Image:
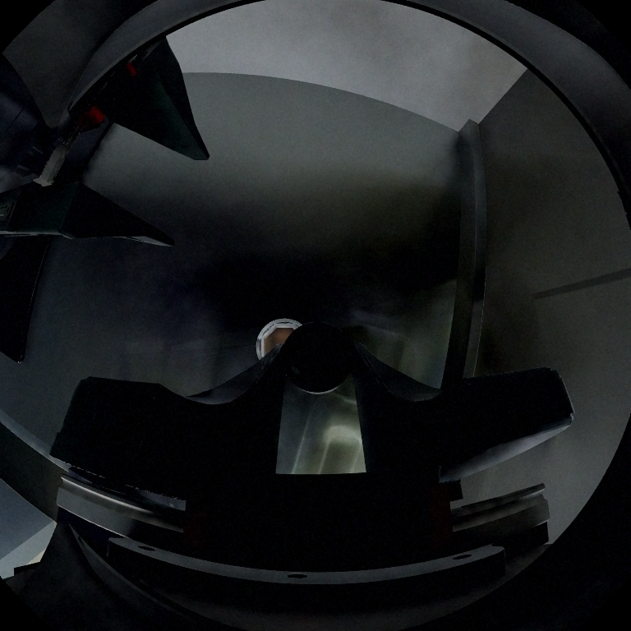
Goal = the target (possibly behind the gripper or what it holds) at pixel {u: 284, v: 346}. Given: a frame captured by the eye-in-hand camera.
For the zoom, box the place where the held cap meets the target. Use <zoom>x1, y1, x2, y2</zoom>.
<zoom>200, 250, 380, 430</zoom>
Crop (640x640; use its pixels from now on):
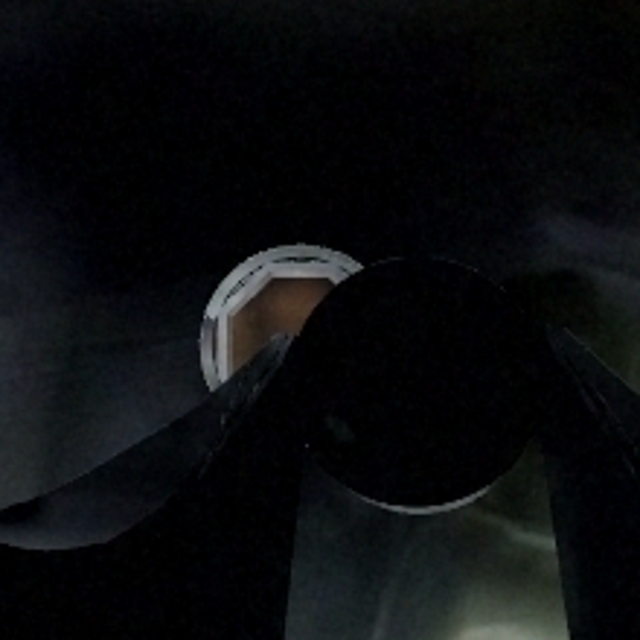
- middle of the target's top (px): (301, 344)
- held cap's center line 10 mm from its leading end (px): (417, 387)
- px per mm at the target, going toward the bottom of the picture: 5.7
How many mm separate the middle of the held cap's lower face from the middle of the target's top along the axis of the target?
Can't tell exactly from nearly end-on: probably 3 to 22 mm. A look from the side would help.
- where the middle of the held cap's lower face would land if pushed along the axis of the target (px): (406, 392)
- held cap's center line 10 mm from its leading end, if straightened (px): (428, 400)
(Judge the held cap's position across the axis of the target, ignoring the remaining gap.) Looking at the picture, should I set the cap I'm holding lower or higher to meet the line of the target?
higher
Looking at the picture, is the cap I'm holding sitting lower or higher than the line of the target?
lower
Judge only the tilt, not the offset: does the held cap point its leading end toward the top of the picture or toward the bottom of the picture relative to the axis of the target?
down
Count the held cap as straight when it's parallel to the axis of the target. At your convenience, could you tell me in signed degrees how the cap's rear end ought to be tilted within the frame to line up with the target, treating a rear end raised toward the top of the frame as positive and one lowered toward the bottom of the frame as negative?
-11°
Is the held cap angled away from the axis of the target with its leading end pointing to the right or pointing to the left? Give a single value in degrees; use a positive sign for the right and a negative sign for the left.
9
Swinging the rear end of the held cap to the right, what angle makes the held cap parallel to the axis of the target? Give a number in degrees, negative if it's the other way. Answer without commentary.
9
